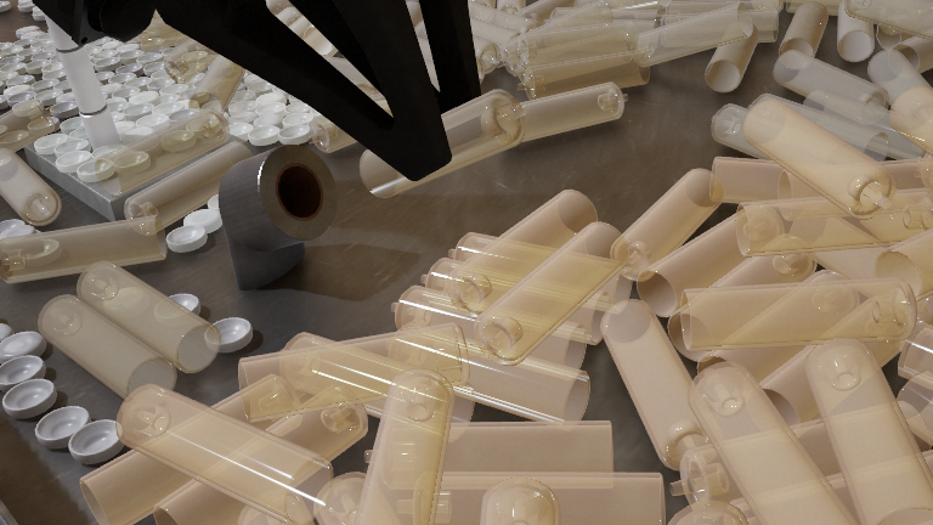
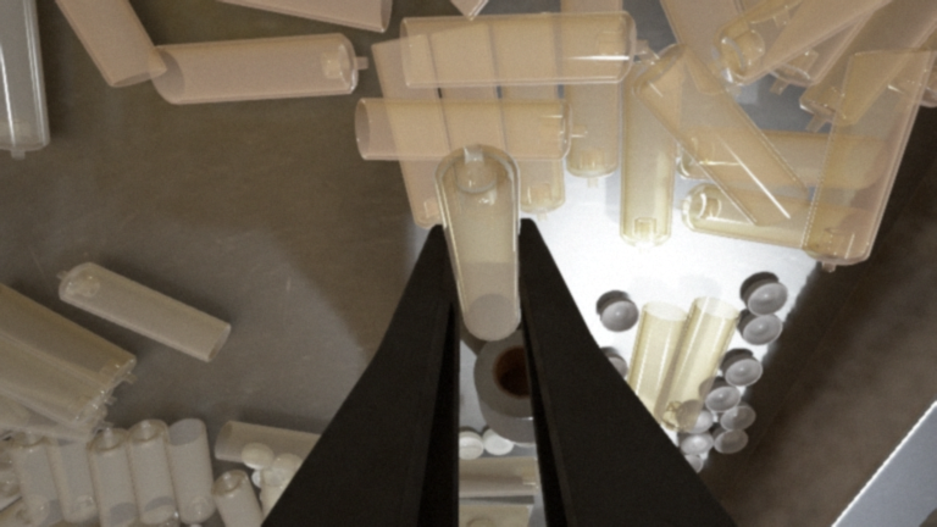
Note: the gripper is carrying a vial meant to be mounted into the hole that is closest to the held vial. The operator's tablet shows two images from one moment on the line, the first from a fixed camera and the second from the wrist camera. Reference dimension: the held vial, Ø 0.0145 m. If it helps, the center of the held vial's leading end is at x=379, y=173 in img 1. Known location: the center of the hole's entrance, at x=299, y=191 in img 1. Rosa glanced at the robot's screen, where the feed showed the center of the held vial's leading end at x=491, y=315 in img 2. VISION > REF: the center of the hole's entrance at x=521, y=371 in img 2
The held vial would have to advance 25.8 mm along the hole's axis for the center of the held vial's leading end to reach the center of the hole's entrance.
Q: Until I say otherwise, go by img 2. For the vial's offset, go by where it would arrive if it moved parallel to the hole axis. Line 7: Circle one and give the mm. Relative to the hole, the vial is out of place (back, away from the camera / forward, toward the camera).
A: Back, away from the camera, 3 mm
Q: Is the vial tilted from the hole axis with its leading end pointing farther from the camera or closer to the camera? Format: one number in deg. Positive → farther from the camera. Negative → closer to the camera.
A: 4
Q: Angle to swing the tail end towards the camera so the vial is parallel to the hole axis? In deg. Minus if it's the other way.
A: -4
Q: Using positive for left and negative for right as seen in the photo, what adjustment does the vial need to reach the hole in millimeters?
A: -7 mm
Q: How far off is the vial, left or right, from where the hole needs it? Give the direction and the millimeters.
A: 7 mm left
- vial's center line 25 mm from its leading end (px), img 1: x=440, y=146
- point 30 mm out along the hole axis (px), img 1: x=368, y=169
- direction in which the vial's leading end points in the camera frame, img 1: [-0.69, 0.21, 0.69]
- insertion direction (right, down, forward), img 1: [-0.72, 0.15, 0.67]
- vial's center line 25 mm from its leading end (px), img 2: x=485, y=257
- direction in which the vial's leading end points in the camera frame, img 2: [0.10, 0.57, 0.81]
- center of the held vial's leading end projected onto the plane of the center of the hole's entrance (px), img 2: x=497, y=362
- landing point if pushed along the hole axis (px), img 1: x=320, y=191
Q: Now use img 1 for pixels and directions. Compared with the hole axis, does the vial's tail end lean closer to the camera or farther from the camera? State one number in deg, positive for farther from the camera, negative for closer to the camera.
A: -1
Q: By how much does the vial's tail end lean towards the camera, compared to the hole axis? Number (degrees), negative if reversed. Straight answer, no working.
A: 1
